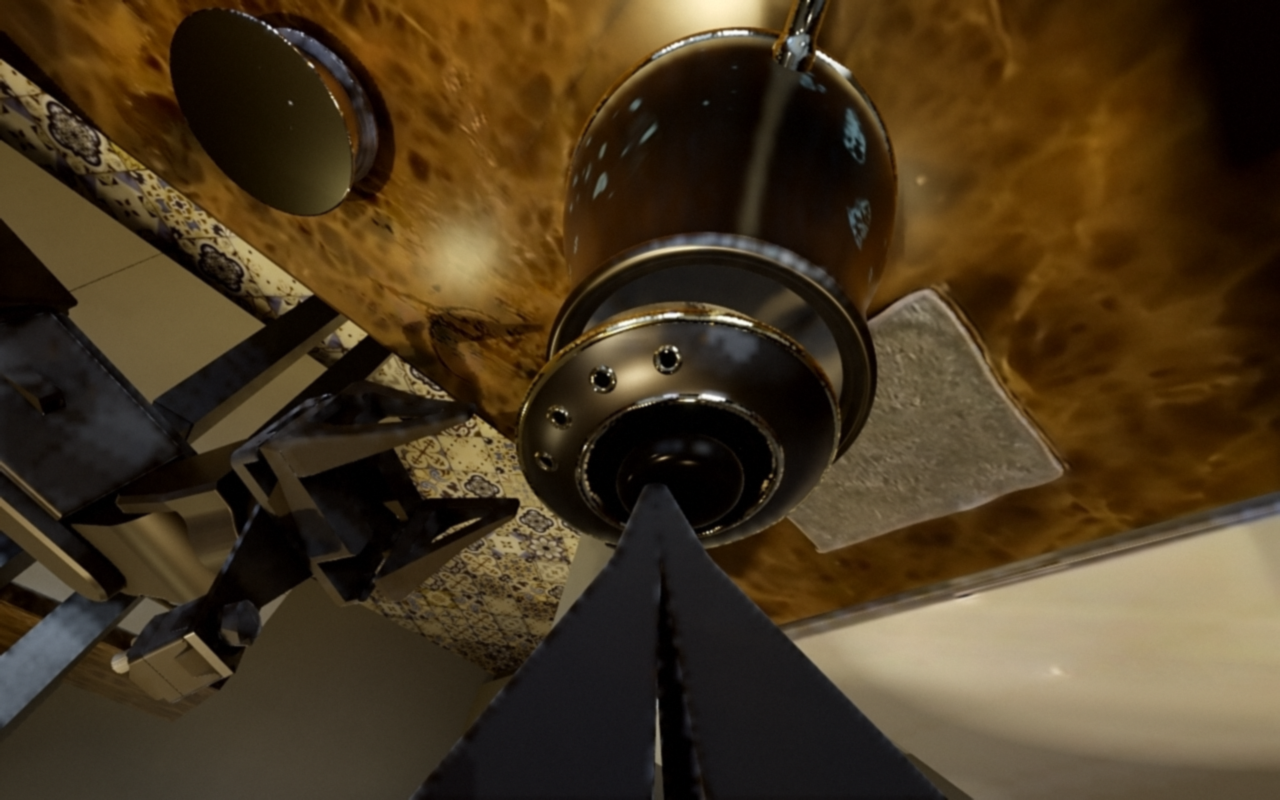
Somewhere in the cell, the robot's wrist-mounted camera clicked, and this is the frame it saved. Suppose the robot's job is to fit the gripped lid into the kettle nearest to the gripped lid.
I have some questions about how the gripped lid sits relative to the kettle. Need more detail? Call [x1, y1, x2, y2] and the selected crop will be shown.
[270, 130, 890, 750]
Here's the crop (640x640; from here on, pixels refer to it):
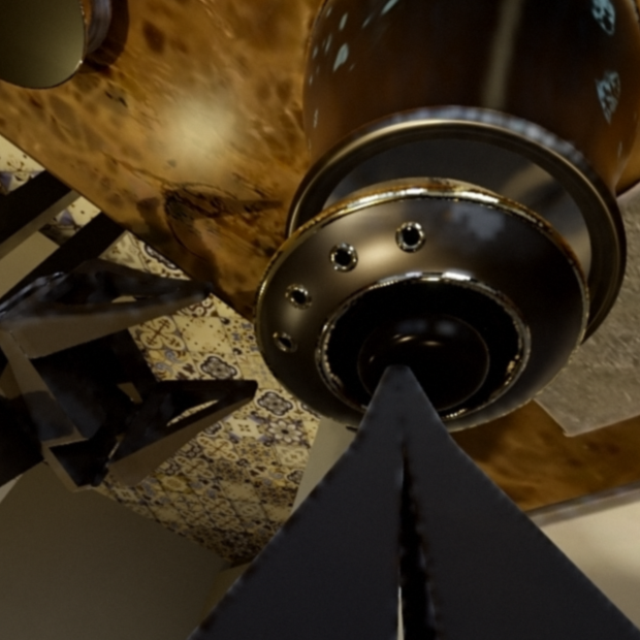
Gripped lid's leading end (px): (416, 296)
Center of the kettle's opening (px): (444, 278)
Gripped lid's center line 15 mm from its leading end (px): (420, 336)
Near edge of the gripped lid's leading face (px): (430, 175)
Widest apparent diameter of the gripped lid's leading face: 269 px
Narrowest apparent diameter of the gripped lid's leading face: 207 px
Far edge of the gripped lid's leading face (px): (405, 383)
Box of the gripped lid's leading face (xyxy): [281, 175, 550, 383]
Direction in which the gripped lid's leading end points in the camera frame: [-0.01, -0.62, 0.79]
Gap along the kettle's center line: 8 mm
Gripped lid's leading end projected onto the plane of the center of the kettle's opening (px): (419, 278)
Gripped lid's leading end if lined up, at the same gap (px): (442, 297)
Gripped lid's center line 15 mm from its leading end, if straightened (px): (408, 336)

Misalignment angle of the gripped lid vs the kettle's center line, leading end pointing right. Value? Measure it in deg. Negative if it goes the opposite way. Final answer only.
-10

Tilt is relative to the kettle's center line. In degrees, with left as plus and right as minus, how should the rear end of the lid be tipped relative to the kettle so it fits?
+10°

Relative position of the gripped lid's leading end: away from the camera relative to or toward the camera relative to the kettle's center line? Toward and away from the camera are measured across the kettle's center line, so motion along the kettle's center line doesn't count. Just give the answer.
Away

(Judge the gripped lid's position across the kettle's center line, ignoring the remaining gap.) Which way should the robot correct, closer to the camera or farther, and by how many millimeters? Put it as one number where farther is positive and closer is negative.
-1 mm

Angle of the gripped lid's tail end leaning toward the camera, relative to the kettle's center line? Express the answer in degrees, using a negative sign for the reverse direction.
1
